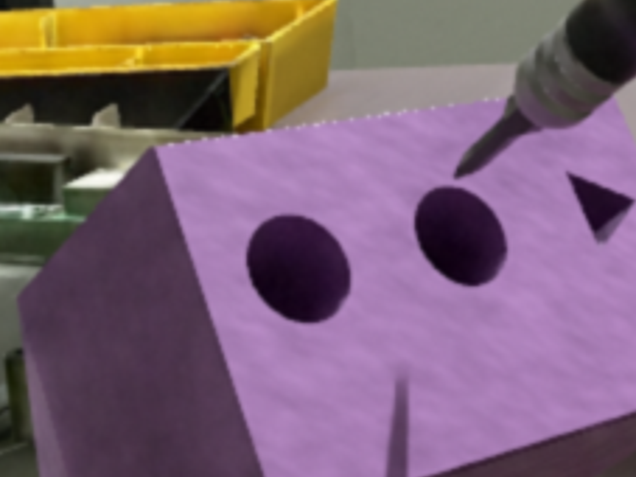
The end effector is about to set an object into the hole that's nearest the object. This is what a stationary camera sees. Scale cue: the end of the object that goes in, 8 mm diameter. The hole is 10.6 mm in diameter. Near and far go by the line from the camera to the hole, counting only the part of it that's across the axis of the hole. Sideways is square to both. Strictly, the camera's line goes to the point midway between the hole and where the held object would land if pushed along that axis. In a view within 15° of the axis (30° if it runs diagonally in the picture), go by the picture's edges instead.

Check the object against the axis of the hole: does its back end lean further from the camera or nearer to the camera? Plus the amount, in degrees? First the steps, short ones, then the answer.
If it were straight, the object would be seen about 43° from end-on
It's seen about 43° from end-on
Its back end leans 43 - 43 = 0°
Answer: 0°
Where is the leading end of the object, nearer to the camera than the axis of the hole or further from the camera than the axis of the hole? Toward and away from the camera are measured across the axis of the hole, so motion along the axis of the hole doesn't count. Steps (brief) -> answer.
Leading end at (455, 176), hole at (461, 235)
Gap along the axis ≈ 8.5 mm
Pushed straight in, it lands at (410, 216)
Its miss has a component of 27.2 px nearer to the camera
Scale that way ≈ 7.82 px/mm
Offset = 27.2 / 7.82 = 3.5 mm
Answer: Nearer
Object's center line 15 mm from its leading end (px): (541, 99)
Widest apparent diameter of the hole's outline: 108 px
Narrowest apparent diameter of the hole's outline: 81 px
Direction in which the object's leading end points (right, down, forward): [-0.55, 0.57, 0.61]
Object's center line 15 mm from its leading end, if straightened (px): (542, 99)
